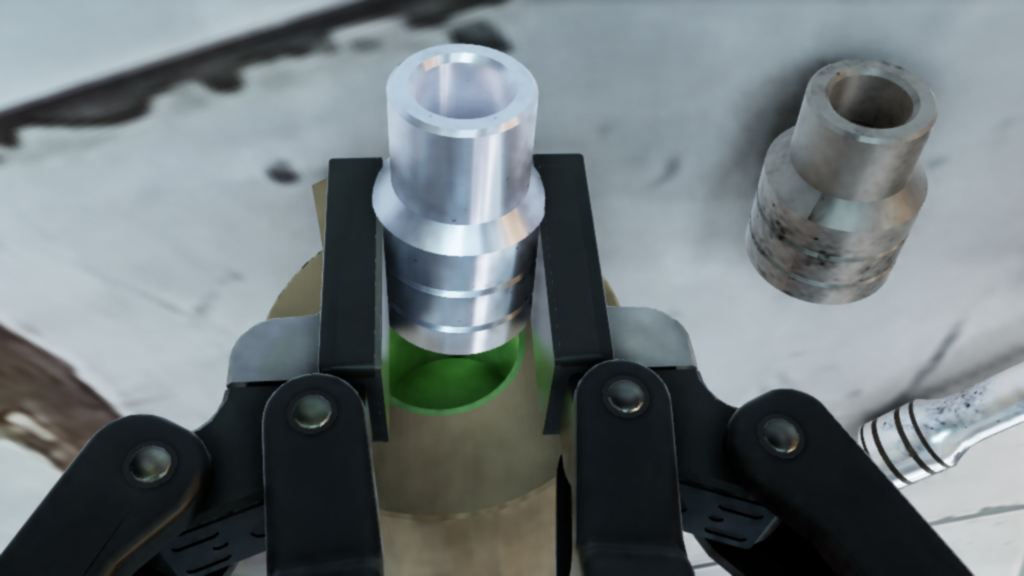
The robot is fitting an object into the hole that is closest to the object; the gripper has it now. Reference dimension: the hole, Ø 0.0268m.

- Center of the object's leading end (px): (457, 295)
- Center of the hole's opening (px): (442, 342)
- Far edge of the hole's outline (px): (435, 283)
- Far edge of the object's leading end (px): (449, 239)
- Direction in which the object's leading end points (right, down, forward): [-0.06, 0.66, 0.75]

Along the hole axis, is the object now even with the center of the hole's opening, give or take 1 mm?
No
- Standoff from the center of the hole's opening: 12.6 mm
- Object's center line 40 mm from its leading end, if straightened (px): (437, 110)
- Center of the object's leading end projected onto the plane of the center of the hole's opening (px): (462, 338)

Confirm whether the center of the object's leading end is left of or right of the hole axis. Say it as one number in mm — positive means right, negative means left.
3.6

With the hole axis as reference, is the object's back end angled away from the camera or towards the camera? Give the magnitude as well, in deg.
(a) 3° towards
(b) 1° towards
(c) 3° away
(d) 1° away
c

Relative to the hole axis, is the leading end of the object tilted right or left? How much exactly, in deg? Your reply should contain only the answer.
Left, 5°

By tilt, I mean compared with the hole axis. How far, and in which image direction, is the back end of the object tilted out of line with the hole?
5° to the right
